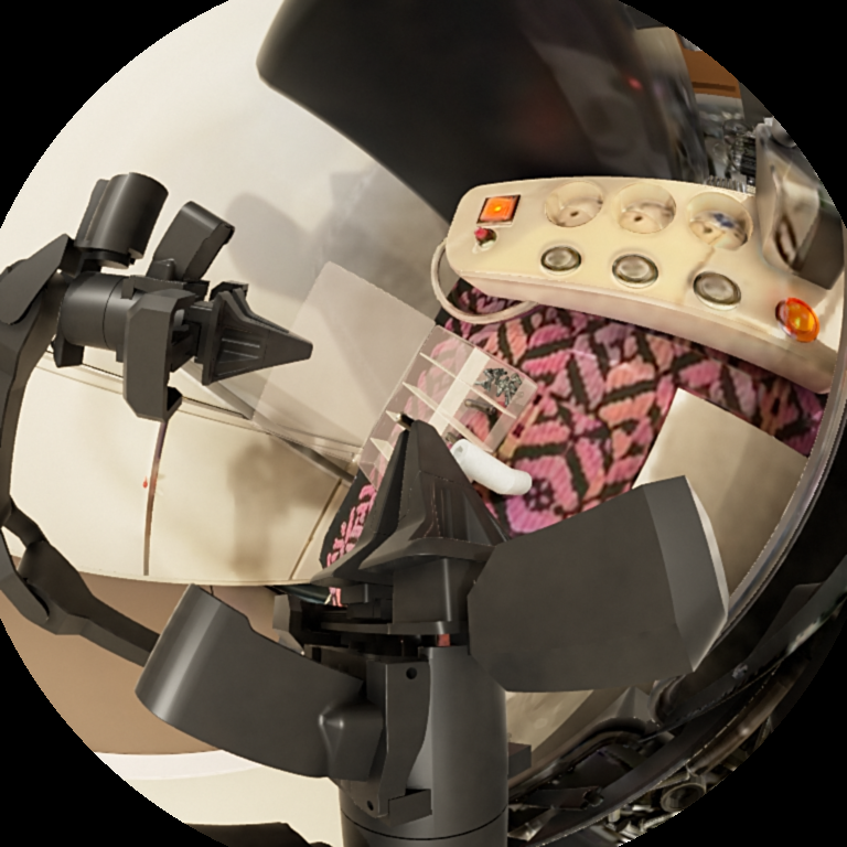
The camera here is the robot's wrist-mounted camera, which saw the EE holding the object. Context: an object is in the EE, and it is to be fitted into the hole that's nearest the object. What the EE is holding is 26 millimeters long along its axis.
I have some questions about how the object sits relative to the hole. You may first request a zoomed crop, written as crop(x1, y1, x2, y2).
crop(380, 390, 500, 510)
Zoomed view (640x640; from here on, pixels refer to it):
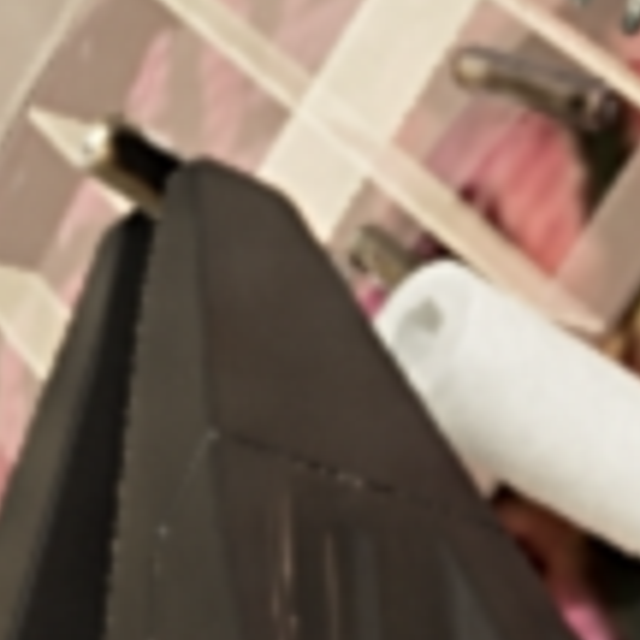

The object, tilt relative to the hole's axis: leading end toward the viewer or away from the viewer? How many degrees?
1 deg toward

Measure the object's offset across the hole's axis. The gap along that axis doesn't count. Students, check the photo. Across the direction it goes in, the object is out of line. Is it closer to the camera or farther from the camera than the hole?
Closer

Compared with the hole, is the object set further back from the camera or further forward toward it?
Further forward

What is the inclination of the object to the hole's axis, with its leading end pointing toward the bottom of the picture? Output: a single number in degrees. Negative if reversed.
1

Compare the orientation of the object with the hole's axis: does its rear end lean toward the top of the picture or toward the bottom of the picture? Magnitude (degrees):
1 deg up

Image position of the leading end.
(332,286)

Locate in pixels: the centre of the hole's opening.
(415,335)

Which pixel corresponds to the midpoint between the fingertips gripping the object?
(202,212)

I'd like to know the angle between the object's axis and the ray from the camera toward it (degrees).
63

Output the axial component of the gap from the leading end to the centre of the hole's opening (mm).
12.1

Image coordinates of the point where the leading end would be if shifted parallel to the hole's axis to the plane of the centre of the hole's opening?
(430,345)

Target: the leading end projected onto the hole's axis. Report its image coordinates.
(317,276)

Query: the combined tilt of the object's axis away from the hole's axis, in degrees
1
